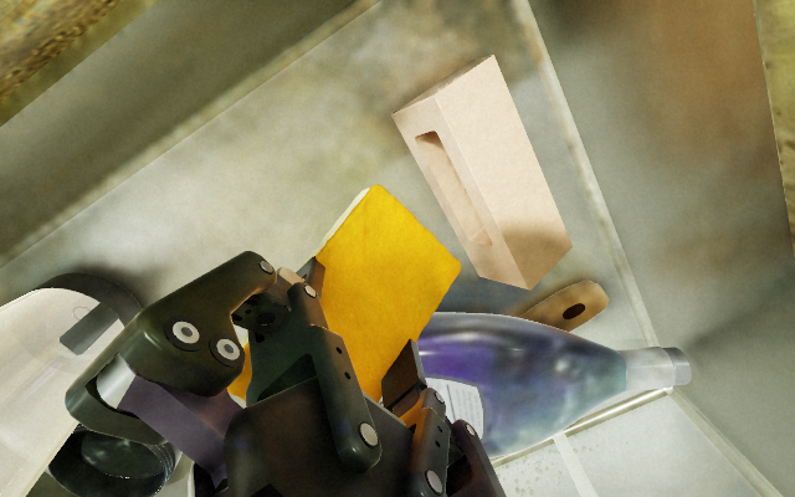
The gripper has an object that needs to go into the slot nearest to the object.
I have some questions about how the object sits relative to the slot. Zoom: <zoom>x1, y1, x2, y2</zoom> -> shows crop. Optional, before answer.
<zoom>170, 30, 530, 390</zoom>
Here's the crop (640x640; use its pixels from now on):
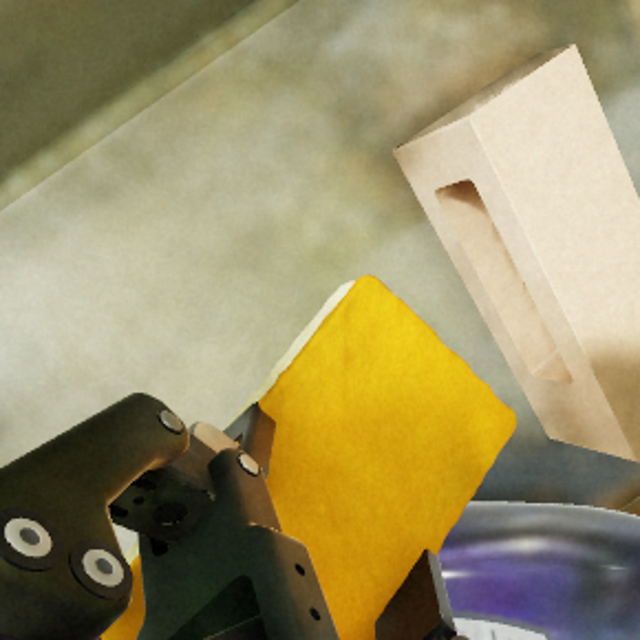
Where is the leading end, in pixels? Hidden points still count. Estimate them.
(437, 348)
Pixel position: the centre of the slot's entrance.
(505, 288)
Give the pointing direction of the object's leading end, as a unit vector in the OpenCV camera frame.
[0.55, -0.77, 0.33]
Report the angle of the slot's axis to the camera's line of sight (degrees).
59.9°
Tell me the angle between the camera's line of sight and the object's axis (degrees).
66.3°
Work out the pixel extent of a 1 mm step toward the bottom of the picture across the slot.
3.2
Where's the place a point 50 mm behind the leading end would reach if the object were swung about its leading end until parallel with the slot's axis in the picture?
(312, 450)
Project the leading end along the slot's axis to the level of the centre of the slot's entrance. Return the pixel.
(494, 302)
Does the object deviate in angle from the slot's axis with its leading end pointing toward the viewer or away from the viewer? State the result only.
Away
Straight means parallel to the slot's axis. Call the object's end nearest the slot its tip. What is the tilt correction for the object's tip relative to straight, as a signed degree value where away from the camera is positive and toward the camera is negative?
-2.2°
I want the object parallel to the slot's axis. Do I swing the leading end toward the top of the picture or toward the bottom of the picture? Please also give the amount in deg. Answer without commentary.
Down, 14.2°
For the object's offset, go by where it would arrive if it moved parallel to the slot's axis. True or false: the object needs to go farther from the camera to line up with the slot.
False
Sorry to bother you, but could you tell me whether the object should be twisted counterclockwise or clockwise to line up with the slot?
Clockwise
